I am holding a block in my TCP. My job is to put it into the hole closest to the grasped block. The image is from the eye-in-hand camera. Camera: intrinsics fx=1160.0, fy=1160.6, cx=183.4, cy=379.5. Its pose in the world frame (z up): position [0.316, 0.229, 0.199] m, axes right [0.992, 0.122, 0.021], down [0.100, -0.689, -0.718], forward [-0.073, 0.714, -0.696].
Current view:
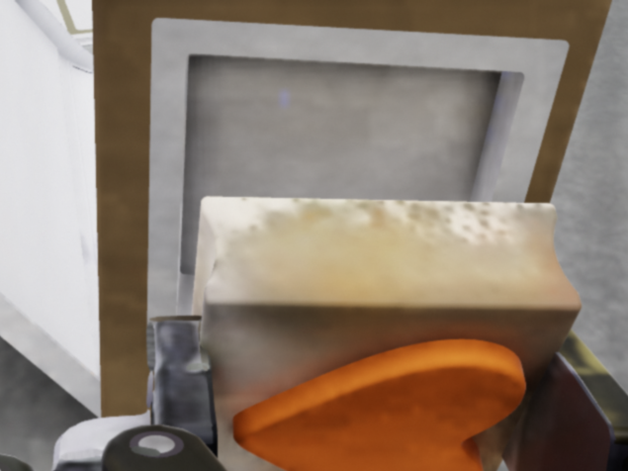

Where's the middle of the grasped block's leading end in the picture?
[349, 313]
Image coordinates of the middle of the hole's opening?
[333, 208]
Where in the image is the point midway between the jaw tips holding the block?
[351, 376]
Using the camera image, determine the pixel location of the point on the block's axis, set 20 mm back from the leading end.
[363, 424]
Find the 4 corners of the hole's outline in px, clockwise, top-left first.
[186, 53], [525, 72], [455, 335], [176, 319]
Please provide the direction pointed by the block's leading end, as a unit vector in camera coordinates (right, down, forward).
[-0.02, -0.82, 0.58]
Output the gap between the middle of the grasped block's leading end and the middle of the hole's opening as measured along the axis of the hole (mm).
28.5 mm
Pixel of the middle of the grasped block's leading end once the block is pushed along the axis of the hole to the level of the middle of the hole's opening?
[340, 203]
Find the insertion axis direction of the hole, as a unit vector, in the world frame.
[-0.07, 1.00, 0.00]
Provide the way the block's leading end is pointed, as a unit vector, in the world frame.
[-0.14, 0.97, 0.18]
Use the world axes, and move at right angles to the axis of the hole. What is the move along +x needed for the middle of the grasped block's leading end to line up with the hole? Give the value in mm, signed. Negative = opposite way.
-1.0
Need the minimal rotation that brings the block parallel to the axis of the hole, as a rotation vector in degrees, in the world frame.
[-11, -1, -4]
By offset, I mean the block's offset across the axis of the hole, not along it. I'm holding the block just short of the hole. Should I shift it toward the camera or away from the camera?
I should shift it away from the camera.
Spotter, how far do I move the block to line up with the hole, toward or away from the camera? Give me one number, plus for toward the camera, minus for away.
-0.7 mm
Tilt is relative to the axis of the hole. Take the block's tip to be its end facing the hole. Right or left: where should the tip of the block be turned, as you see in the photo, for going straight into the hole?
right
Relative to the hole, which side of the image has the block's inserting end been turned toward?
Left
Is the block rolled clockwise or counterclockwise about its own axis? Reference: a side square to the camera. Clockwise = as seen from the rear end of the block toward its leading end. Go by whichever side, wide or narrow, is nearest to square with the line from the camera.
clockwise
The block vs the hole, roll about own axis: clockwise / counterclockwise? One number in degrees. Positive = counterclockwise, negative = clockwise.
-1
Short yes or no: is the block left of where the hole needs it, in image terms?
No
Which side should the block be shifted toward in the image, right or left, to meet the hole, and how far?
Left, 1.1 mm
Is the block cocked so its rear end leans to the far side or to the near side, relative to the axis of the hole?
far side
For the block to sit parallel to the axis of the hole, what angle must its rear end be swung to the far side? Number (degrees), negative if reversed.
-11
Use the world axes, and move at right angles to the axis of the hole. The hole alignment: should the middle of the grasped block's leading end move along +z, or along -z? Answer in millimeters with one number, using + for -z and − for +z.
0.9
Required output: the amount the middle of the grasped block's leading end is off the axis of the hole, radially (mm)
1.3 mm
